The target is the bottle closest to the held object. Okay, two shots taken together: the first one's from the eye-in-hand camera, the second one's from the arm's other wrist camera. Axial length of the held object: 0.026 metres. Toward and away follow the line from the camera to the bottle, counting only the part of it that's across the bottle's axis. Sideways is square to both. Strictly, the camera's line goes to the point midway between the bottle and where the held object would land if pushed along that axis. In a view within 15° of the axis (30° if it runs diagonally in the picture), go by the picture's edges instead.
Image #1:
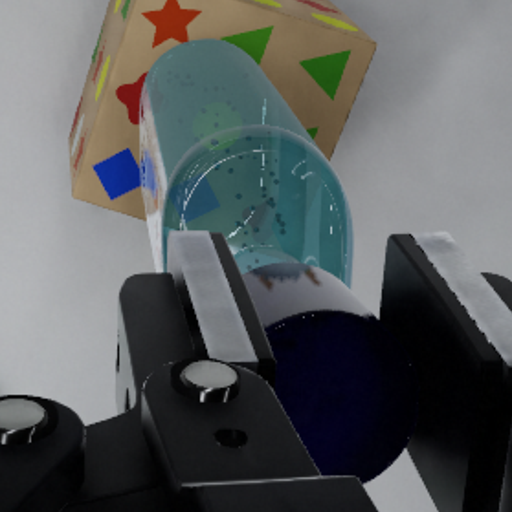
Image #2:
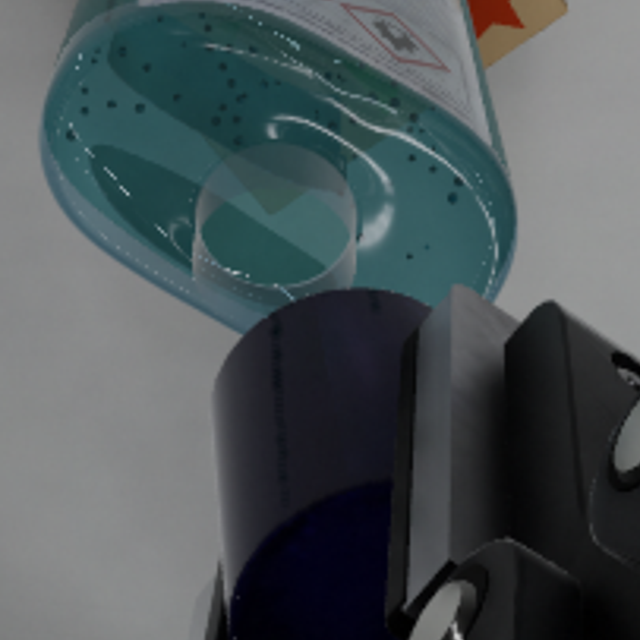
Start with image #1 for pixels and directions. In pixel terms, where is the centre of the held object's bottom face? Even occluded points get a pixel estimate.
[283, 341]
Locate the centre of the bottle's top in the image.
[266, 294]
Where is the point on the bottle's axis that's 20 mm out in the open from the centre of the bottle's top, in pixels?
[285, 346]
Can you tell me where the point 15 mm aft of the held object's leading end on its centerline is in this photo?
[303, 376]
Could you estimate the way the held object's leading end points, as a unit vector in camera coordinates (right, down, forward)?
[0.03, -0.26, 0.96]
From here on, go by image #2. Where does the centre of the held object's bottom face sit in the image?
[346, 402]
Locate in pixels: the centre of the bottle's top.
[273, 219]
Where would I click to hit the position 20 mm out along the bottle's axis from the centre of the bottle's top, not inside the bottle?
[270, 316]
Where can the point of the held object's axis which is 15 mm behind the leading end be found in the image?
[370, 517]
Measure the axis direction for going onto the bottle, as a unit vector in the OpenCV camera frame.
[-0.07, -0.35, 0.94]
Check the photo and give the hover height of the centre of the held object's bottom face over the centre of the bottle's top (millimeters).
32
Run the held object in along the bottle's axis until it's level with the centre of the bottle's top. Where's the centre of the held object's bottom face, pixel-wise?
[340, 233]
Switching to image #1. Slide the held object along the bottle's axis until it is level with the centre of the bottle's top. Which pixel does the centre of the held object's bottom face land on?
[252, 258]
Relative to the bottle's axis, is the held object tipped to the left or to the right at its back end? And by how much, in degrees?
3.4° right
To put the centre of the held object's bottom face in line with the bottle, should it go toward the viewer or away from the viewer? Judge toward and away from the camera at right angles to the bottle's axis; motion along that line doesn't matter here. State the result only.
away
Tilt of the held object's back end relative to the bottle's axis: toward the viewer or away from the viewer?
toward
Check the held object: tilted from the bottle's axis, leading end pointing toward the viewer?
no
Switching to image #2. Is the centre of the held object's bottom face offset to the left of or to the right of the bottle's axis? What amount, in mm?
6 mm right
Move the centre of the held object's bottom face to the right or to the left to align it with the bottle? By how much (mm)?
6 mm left
